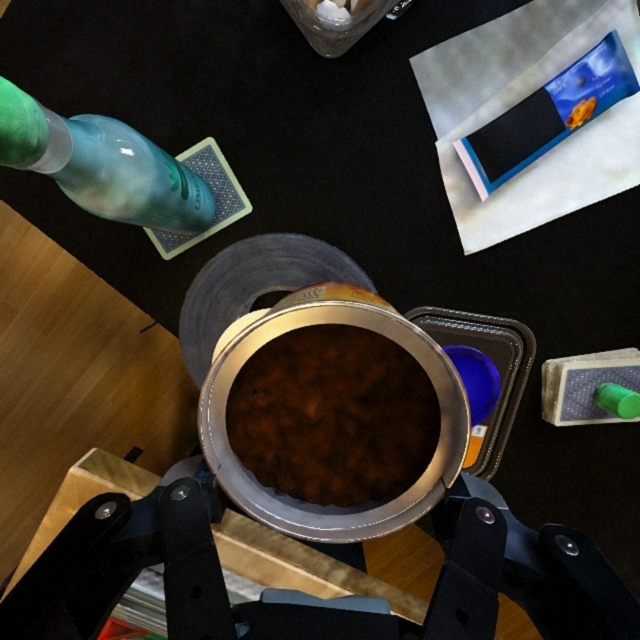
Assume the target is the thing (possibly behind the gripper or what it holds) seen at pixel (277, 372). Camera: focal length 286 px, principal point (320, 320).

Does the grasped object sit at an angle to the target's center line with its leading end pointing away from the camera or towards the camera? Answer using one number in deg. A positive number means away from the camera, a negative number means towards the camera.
-1.3
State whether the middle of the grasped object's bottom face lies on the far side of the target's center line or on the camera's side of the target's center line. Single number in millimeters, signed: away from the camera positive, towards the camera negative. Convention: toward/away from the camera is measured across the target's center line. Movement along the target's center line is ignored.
-10.1
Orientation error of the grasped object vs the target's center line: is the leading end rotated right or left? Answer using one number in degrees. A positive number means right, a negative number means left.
4.2
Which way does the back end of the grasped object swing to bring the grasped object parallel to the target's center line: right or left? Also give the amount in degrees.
right, 4.2°
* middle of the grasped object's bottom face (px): (332, 362)
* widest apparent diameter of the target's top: 131 px
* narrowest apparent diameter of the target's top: 122 px
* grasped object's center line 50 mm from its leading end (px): (331, 415)
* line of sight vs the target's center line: 23.5°
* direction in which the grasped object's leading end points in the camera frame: [0.05, -0.23, 0.97]
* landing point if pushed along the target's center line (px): (331, 358)
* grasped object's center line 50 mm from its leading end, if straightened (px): (342, 413)
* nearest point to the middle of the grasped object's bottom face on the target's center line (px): (275, 377)
